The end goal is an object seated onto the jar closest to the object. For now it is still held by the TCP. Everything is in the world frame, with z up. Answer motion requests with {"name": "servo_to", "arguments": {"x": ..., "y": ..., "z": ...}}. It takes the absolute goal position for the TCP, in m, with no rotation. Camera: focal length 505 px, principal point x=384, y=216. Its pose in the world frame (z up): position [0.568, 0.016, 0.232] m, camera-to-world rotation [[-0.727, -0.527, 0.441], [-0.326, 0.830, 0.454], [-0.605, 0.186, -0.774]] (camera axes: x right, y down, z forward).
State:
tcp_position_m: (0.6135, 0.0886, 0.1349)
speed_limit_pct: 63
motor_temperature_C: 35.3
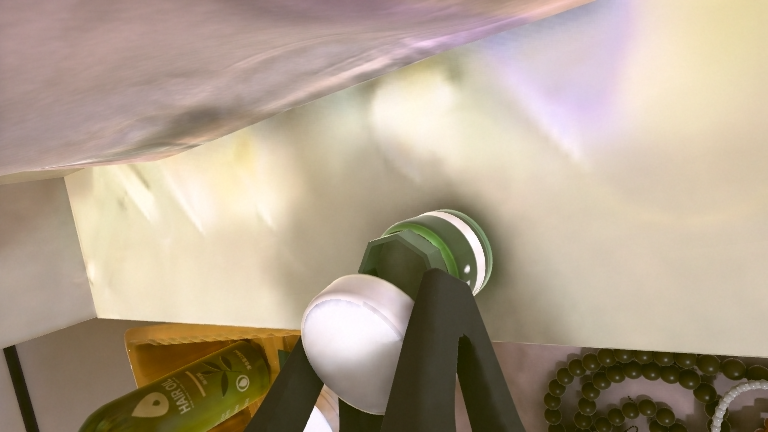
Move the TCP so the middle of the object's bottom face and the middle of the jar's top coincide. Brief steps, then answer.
Now at (0.6135, 0.0886, 0.1349)
Move by (0.0086, -0.0031, -0.0169)
x: 0.6135 + 0.0086 = 0.6221
y: 0.0886 - 0.0031 = 0.0855
z: 0.1349 - 0.0169 = 0.1180
Final answer: {"name": "servo_to", "arguments": {"x": 0.6221, "y": 0.0855, "z": 0.1180}}
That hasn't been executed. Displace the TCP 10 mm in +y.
{"name": "servo_to", "arguments": {"x": 0.6135, "y": 0.0986, "z": 0.1349}}
